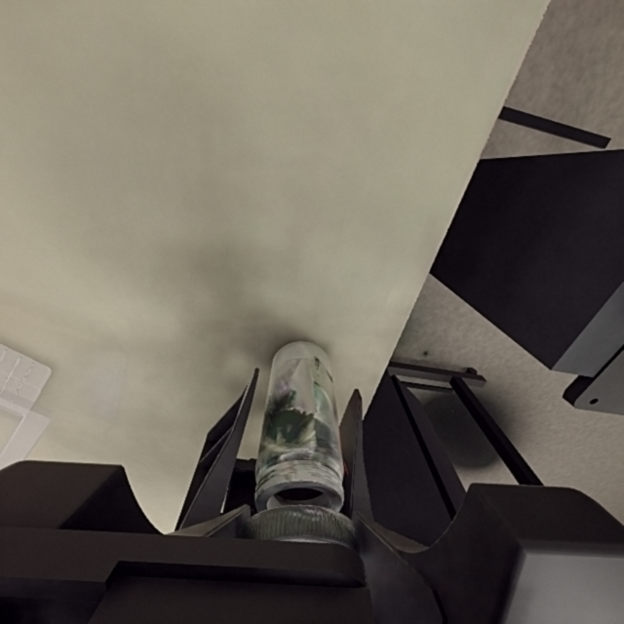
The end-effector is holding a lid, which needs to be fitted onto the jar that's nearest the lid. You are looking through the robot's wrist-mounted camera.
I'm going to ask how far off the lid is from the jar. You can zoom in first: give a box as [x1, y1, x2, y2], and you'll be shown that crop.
[210, 420, 390, 600]
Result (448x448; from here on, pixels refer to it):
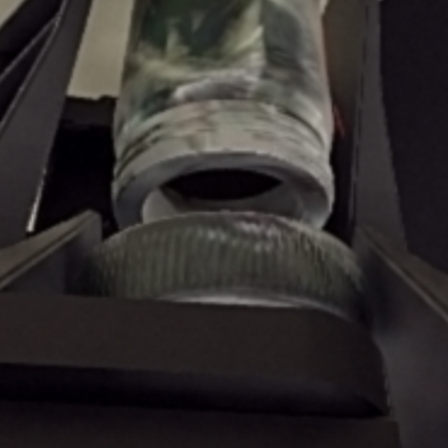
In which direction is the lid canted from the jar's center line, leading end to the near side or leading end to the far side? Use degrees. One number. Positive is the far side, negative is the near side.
-1
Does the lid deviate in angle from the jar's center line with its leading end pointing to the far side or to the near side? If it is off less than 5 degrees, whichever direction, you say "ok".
ok
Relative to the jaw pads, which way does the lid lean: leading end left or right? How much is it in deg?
Unclear from this view: somewhere between 36 degrees left and 4 degrees right. I'd look again from closer, or from another side.
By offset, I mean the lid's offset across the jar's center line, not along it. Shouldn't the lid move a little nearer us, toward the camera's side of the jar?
No
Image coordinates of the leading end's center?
[221, 283]
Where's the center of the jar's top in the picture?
[222, 213]
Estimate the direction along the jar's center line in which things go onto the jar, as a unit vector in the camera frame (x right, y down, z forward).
[-0.03, -0.47, 0.88]
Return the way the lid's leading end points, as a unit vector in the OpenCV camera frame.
[-0.02, -0.49, 0.87]
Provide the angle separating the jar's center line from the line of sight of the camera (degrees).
65 degrees
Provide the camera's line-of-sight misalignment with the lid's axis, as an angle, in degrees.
70 degrees
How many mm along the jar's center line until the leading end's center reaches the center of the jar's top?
14.0 mm
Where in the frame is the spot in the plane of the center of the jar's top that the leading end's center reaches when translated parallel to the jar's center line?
[222, 197]
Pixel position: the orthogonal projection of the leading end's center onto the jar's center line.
[222, 299]
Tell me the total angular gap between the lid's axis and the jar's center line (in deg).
1 degree
